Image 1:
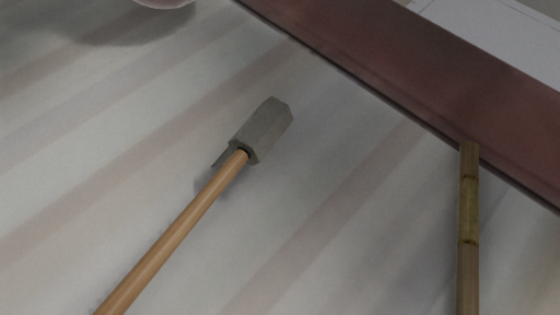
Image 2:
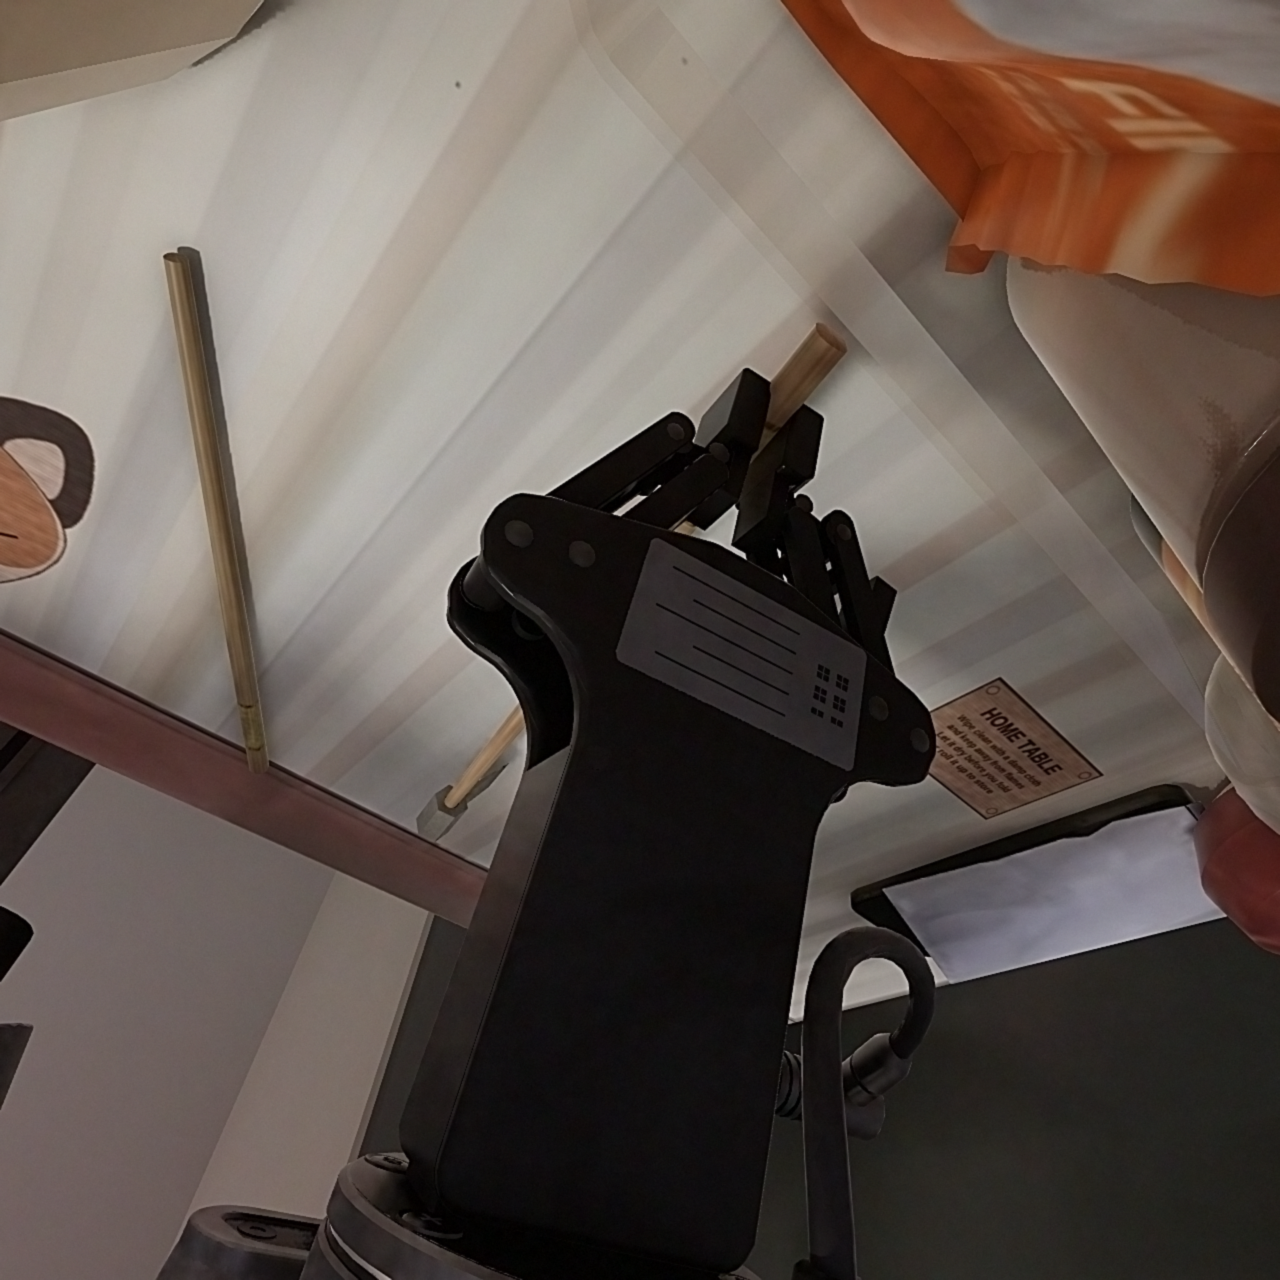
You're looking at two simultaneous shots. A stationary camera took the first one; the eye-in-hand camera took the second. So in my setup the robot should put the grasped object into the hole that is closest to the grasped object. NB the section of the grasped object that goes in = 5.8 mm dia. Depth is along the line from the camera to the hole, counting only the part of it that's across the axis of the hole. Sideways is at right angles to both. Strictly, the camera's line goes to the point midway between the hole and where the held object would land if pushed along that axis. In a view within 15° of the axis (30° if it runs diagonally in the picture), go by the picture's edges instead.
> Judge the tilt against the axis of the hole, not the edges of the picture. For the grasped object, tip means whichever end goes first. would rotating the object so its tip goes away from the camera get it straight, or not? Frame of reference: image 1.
no

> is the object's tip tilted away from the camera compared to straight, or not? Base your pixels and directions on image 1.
yes

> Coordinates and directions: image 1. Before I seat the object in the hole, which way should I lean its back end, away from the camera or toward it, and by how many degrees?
Away from the camera, by 4 degrees.

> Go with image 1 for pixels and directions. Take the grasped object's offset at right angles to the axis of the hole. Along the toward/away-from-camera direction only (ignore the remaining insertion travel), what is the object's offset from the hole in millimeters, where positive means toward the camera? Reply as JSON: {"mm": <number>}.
{"mm": 2}

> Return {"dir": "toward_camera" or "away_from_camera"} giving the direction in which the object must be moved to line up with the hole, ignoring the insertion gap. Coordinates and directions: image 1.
{"dir": "away_from_camera"}
